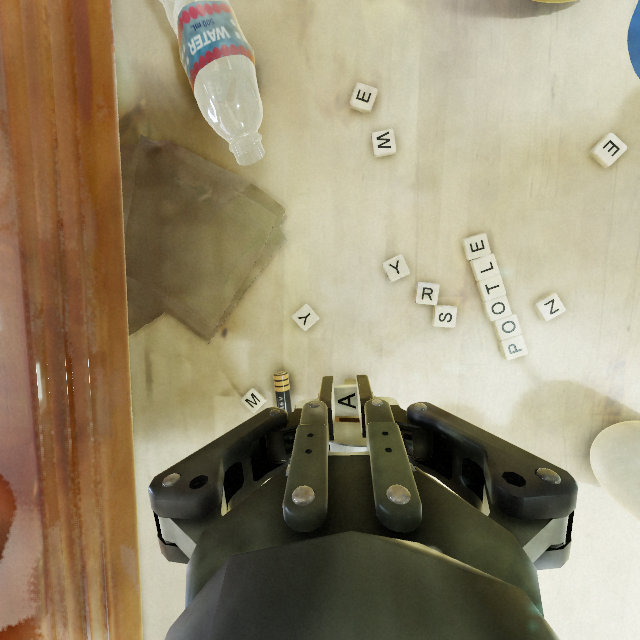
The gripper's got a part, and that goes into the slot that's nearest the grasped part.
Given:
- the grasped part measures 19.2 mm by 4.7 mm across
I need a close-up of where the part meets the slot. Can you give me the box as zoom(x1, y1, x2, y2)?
zoom(310, 360, 410, 460)
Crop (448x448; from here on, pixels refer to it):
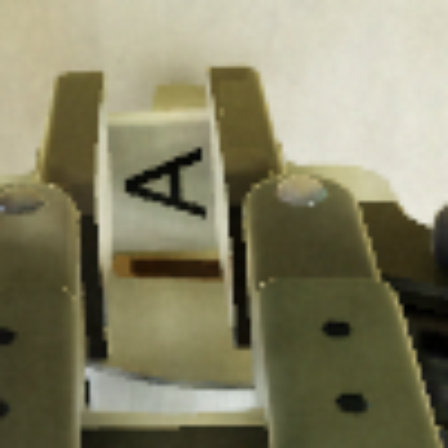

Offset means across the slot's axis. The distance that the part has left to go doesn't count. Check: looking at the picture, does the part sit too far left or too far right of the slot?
Too far left

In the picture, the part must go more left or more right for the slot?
More right
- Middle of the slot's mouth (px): (201, 269)
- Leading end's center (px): (164, 245)
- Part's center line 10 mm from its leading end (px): (161, 178)
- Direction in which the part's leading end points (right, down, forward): [0.06, 0.99, 0.10]
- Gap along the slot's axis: 3 mm
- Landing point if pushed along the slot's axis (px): (164, 268)
